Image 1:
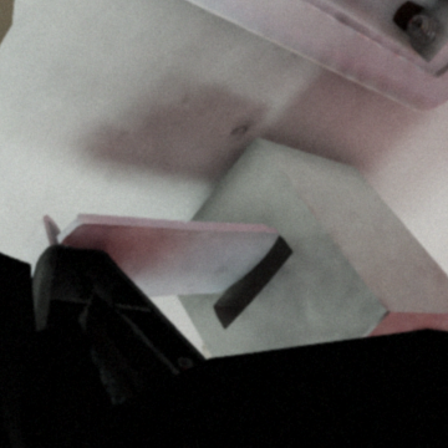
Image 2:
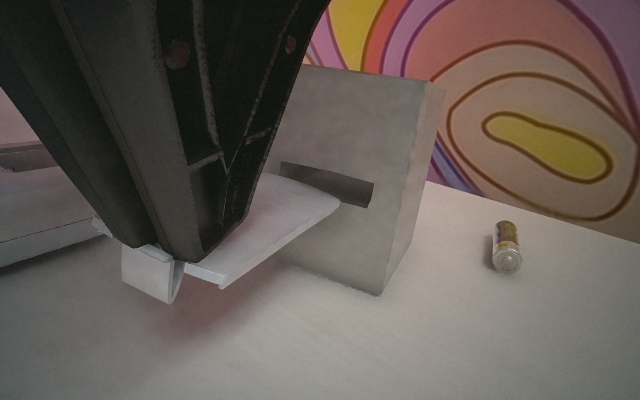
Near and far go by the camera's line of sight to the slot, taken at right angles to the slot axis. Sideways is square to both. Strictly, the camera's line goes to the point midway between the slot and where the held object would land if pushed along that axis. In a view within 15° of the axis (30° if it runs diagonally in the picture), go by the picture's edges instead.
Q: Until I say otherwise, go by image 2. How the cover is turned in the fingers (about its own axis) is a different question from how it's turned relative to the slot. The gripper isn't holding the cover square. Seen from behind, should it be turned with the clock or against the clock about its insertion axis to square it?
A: It should be turned against the clock.

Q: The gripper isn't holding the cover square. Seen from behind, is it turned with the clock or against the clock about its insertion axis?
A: It's turned with the clock.

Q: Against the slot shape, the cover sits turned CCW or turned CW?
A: CW

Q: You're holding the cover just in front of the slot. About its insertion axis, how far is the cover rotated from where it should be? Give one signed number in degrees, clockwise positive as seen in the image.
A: +6°

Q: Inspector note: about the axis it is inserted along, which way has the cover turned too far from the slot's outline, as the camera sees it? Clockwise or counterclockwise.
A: clockwise

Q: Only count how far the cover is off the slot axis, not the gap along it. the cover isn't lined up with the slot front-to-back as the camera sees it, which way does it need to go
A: forward, toward the camera

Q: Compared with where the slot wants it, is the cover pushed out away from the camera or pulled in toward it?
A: Pushed out

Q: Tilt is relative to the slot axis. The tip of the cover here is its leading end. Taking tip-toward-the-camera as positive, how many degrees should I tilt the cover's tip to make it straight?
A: 4 degrees
